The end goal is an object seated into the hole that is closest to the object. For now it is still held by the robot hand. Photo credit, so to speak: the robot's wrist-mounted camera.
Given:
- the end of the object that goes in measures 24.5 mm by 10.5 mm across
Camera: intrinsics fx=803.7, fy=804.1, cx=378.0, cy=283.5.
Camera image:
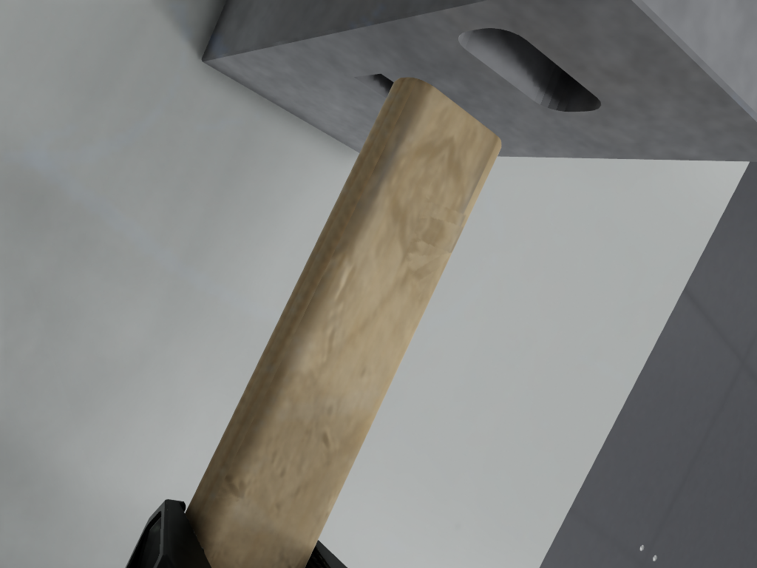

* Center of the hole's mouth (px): (530, 73)
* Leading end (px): (451, 110)
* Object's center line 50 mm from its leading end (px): (334, 355)
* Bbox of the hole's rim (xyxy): [446, 24, 612, 112]
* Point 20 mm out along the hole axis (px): (491, 174)
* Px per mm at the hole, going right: 5.5
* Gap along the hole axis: 10.5 mm
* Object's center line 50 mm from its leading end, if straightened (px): (352, 362)
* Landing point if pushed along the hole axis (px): (471, 59)
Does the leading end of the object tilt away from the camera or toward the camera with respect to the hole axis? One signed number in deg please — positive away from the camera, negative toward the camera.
0
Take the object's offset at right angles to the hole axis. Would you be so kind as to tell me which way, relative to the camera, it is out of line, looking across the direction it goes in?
Away from the camera
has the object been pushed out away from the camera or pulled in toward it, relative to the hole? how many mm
pushed out away from the camera, 3.8 mm
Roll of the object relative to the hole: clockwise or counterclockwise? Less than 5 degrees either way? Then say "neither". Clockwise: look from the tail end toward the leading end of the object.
neither
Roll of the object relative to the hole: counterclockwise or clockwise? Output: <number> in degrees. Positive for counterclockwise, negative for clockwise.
1
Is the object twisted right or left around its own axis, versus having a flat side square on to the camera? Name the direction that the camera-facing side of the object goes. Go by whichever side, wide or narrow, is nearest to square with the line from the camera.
Right
